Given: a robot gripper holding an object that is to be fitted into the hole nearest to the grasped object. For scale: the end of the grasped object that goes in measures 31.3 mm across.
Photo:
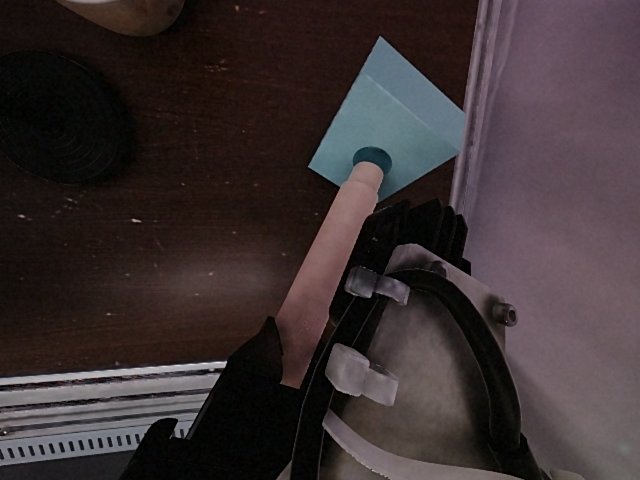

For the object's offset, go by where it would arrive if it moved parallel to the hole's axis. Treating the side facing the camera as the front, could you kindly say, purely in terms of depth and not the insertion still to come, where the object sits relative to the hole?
Behind it

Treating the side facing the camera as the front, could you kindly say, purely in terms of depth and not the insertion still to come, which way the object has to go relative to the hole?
Toward the front

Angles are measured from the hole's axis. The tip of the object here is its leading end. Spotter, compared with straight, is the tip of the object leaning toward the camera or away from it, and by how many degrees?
Toward the camera, 11°

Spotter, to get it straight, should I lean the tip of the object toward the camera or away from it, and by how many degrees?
Away from the camera, 11°

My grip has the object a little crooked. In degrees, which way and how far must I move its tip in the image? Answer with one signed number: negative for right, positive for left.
4°

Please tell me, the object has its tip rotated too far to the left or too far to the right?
Too far to the right.
